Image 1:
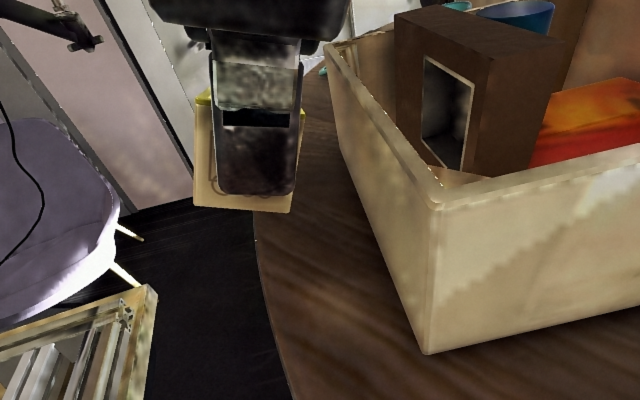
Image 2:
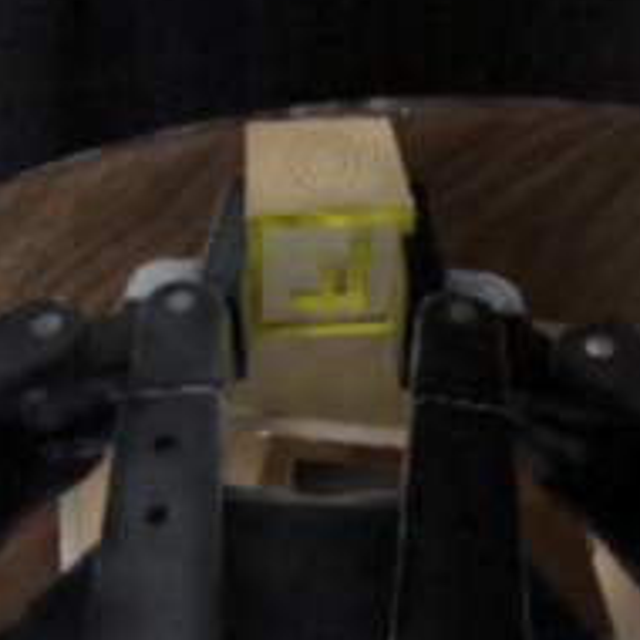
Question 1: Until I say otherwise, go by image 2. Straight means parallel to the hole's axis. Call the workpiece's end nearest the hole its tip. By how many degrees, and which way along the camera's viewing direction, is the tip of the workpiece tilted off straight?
23° away from the camera
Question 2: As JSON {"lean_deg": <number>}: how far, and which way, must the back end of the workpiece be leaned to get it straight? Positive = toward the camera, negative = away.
{"lean_deg": -23}
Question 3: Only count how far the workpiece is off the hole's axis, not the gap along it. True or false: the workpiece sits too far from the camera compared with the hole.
False
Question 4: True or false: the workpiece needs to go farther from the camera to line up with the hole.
True
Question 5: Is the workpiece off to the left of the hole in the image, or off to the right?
It's off to the left.
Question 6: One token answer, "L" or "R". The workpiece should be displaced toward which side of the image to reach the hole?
R
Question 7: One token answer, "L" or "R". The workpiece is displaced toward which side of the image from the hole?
L
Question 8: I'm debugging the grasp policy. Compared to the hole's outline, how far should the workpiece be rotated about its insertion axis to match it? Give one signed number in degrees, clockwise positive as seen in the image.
12°
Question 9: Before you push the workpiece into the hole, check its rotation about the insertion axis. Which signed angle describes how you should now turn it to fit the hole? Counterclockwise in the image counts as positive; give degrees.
-12°
